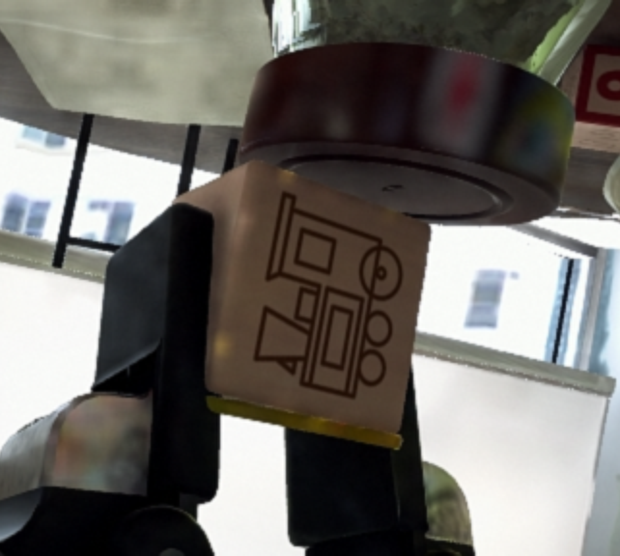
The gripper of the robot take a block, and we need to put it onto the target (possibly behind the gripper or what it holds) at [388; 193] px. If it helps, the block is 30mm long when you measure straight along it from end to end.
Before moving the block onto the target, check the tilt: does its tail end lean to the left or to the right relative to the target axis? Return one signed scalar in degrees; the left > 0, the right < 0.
0.0

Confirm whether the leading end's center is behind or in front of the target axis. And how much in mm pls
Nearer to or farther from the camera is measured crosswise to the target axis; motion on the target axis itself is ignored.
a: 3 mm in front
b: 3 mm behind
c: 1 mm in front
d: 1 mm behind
a

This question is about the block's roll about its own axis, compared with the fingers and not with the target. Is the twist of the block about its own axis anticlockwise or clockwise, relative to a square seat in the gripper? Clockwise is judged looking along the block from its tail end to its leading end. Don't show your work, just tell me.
Anticlockwise

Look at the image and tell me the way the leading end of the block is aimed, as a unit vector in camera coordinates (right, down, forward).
[0.22, -0.96, 0.16]

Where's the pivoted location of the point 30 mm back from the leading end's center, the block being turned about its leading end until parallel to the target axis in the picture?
[251, 416]

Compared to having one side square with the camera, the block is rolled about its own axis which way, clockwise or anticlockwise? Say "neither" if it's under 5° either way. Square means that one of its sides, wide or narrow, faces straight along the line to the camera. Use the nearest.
Clockwise

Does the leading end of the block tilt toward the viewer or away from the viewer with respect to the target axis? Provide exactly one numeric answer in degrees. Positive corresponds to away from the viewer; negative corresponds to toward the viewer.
5.1

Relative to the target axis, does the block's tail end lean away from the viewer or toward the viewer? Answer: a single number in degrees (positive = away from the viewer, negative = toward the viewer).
-5.1

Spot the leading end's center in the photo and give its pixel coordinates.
[293, 209]

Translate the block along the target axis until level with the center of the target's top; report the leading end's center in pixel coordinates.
[300, 174]
